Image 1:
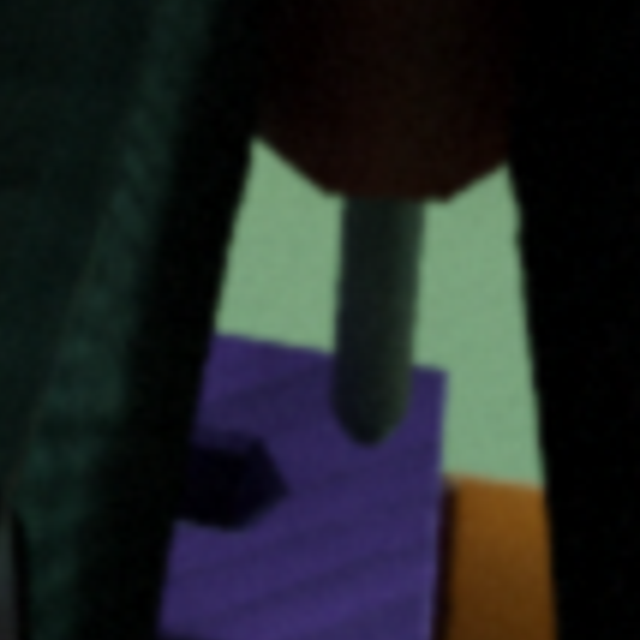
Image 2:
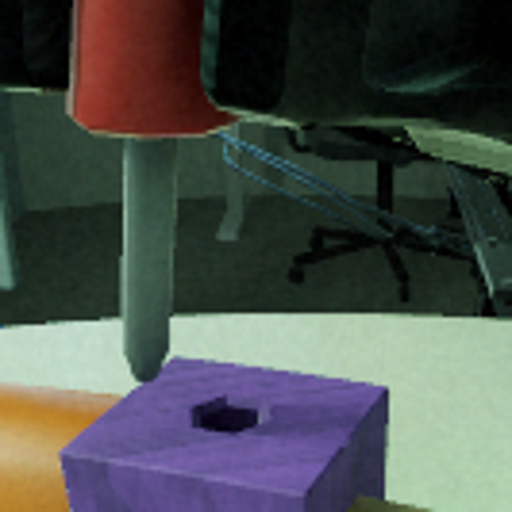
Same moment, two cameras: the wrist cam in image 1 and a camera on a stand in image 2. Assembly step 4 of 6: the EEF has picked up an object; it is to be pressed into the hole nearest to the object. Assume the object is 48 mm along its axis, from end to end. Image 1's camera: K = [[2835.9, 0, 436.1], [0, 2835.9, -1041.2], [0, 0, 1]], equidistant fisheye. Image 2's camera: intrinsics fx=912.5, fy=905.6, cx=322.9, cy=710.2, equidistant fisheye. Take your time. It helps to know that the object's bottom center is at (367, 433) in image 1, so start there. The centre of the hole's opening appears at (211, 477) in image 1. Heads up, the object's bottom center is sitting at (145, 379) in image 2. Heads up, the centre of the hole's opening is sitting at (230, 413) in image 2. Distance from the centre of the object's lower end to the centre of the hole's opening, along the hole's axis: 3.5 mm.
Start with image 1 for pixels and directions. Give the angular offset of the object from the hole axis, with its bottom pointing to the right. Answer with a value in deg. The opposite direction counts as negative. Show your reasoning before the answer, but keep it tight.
Bottom at (367, 433)
30 mm back along its center line: (396, 24)
If it were straight, that would be at (473, 22)
The difference has a component of 75.1 px to the left
At about 21.92 px/mm, that's 75.1 / 21.92 = 3.4 mm
Its back end leans asin(3.4 / 30) = 7° that way, so its bottom points to the right
Answer: 7
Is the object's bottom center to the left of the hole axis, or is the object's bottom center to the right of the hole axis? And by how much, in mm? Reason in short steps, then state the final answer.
Bottom at (367, 433), hole at (211, 477)
Gap along the axis ≈ 3.5 mm
Pushed straight in, it lands at (356, 474)
Its miss has a component of 140.7 px to the right
Scale that way ≈ 19.12 px/mm
Offset = 140.7 / 19.12 = 7.4 mm
Answer: right, 7.4 mm
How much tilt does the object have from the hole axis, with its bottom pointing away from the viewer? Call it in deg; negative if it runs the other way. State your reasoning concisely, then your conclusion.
Bottom at (367, 433)
30 mm back along its center line: (396, 24)
If it were straight, that would be at (473, 22)
The difference has a component of 14.7 px toward the viewer
At about 13.92 px/mm, that's 14.7 / 13.92 = 1.1 mm
Its back end leans asin(1.1 / 30) = 2° that way, so its bottom points away from the viewer
Answer: 2
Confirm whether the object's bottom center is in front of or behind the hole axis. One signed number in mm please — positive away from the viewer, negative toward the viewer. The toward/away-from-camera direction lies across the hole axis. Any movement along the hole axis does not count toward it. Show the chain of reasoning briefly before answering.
Image 1: bottom at (367, 433), hole at (211, 477)
Image 2: bottom at (145, 379), hole at (230, 413)
Let g be the gap along the axis, d the offset away from image 1's camera, and s the offset to the right in image 1
s ≈ 7.4 mm
In image 1 it looks 4.0 mm out along the axis: 0.64 g + 0.77 d - 0.03 s = 4.0
In image 2 it looks 3.9 mm out along the axis: 0.89 g - 0.39 d + 0.24 s = 3.9
Solving: g = 3.5 mm, d = 2.6 mm
Answer: 2.6
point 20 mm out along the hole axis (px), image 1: (264, 224)
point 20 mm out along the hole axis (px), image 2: (217, 206)
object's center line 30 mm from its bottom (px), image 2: (157, 55)
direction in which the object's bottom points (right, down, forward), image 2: [-0.12, 0.68, 0.73]
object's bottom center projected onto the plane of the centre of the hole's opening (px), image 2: (149, 412)
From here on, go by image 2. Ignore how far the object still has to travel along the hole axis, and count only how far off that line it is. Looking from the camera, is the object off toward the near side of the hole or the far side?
Far side
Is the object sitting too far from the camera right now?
Yes
